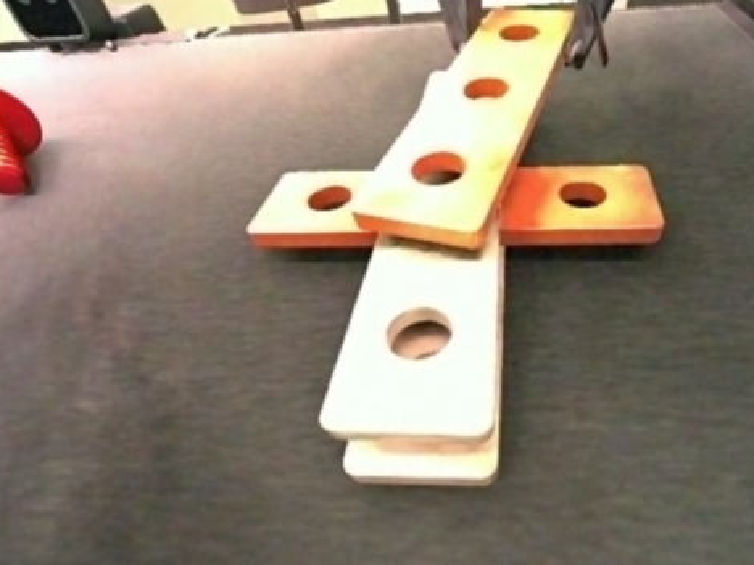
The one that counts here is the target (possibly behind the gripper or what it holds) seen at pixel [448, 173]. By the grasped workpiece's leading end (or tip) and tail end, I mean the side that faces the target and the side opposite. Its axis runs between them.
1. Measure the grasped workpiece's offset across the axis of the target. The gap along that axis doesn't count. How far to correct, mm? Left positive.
12.4 mm
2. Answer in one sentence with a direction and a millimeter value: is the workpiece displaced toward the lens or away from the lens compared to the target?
It is displaced 18.8 mm away from the lens.
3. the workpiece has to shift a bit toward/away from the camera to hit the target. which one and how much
toward, 18.8 mm
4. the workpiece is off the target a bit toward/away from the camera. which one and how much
away, 18.8 mm
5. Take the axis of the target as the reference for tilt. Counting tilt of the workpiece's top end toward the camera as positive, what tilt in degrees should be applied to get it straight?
-4°
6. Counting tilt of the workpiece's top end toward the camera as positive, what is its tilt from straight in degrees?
4°
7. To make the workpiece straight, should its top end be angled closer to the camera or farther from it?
It should be angled farther from the camera.
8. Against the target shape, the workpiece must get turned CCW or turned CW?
CCW
